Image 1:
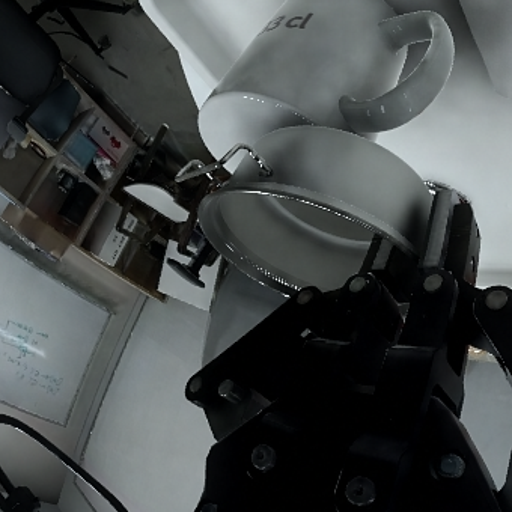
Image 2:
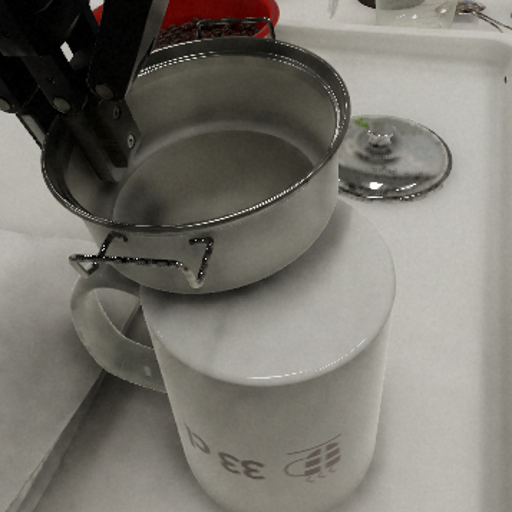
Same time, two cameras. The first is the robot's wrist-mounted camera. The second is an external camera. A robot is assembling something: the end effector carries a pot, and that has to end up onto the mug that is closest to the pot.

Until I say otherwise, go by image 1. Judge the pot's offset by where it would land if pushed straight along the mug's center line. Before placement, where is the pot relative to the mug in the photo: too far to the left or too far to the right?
It's too far to the right.
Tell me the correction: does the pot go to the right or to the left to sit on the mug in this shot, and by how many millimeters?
To the left, 33.7 millimeters
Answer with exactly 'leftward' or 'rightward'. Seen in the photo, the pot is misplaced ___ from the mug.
rightward
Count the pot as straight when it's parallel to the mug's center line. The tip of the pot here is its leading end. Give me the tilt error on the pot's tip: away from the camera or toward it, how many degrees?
Away from the camera, 5°
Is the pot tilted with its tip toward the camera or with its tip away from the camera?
It's tilted 5° with its tip away from the camera.
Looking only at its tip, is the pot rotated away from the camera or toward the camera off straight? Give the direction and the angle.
Away from the camera, 5°
